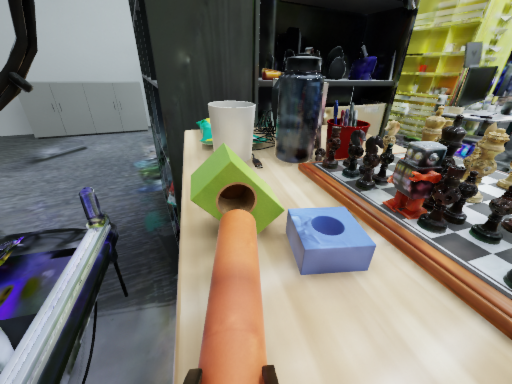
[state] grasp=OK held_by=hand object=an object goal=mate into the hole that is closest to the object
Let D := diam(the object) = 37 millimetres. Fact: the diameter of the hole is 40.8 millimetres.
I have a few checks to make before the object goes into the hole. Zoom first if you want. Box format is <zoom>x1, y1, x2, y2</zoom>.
<zoom>150, 120, 380, 350</zoom>
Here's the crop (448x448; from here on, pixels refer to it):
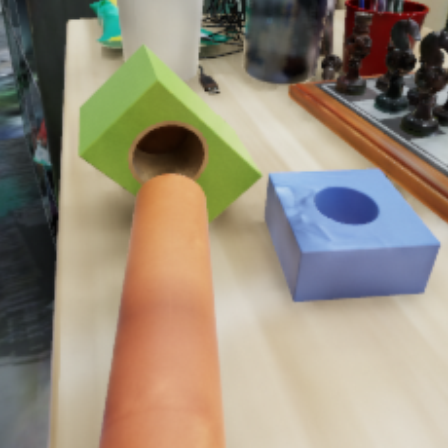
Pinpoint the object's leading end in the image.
[171, 203]
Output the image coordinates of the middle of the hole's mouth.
[169, 157]
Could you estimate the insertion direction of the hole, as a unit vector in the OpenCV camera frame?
[-0.23, -0.47, 0.85]
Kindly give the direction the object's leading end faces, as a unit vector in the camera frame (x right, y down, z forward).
[-0.05, -0.47, 0.88]
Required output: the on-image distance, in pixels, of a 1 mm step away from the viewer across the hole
1.5
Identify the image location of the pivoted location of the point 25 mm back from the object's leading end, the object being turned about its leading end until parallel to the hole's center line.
[179, 233]
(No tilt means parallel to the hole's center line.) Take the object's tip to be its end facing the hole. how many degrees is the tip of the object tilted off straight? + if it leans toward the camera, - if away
-3°
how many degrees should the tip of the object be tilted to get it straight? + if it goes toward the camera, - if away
+3°
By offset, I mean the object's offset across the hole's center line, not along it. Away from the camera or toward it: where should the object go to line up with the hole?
Toward it
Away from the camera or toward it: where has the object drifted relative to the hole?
Away from it
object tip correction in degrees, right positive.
-10
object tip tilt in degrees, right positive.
10
